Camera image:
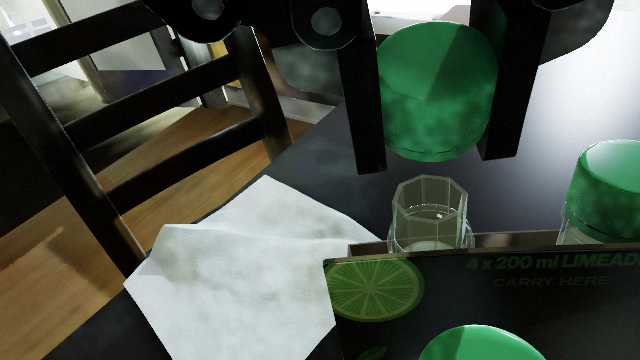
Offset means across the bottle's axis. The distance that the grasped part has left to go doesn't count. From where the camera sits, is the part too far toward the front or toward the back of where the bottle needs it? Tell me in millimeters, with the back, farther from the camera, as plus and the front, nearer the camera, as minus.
-2.0 mm

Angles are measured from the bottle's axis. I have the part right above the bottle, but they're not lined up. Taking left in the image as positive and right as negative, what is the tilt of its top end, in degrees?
-2°

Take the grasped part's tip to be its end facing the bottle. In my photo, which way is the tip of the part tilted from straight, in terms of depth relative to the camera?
Away from the camera

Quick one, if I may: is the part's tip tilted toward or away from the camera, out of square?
Away
